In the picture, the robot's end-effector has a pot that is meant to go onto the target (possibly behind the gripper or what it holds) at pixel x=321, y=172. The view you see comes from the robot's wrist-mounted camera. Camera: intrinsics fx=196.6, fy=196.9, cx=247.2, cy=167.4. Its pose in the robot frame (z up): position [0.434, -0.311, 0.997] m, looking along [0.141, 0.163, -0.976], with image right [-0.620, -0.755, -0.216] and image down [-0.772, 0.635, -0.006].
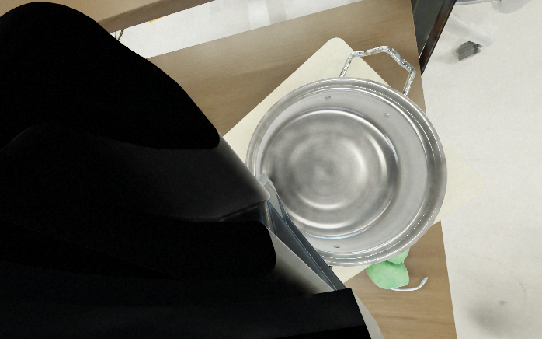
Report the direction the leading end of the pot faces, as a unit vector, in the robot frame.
[0.00, 0.08, -1.00]
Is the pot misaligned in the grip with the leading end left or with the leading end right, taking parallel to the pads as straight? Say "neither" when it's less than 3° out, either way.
Left
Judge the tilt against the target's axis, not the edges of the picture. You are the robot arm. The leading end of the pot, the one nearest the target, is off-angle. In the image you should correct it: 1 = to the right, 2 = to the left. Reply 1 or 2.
1
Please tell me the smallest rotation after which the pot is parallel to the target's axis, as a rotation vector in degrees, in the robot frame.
[-5, 0, 0]
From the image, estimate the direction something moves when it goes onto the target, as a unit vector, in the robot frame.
[0.00, 0.00, -1.00]
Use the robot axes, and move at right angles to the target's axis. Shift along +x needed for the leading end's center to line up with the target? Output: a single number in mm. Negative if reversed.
0
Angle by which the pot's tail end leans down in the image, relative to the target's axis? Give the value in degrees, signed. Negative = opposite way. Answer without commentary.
-3
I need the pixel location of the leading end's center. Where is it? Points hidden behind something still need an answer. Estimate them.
(325, 171)
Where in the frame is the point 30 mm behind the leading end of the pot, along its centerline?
(338, 169)
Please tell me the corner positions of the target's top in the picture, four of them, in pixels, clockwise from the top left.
(194, 161), (336, 32), (493, 187), (305, 308)
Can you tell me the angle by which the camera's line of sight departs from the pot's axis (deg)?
13°
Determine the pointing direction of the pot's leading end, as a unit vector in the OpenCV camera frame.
[0.16, 0.06, 0.99]
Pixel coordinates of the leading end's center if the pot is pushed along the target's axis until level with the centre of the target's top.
(321, 171)
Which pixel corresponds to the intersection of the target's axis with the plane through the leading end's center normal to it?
(324, 172)
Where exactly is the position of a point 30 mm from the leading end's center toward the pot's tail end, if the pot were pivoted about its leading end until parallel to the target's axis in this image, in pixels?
(334, 172)
